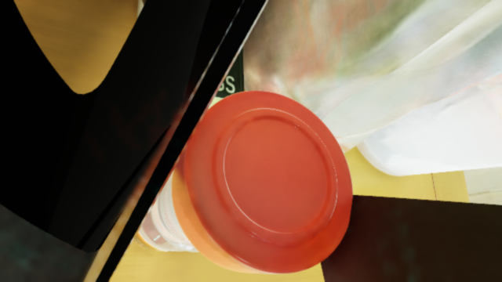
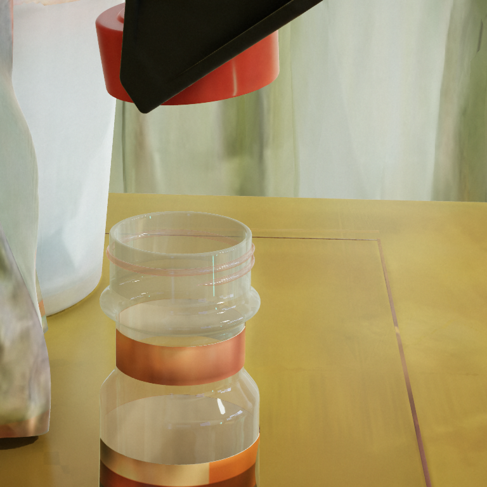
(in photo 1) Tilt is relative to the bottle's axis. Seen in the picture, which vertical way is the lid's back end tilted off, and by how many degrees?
Up, 7°
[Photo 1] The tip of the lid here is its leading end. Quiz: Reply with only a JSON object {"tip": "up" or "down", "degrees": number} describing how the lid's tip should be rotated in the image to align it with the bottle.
{"tip": "up", "degrees": 7}
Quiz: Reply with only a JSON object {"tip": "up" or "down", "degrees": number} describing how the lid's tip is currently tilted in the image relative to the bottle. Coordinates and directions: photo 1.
{"tip": "down", "degrees": 7}
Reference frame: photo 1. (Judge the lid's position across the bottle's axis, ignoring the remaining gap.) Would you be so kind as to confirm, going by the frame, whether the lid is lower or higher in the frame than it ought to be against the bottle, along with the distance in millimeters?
Lower, 0.8 mm
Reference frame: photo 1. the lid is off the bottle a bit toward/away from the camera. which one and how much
toward, 9.6 mm
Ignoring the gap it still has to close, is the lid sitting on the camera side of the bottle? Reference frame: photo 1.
Yes
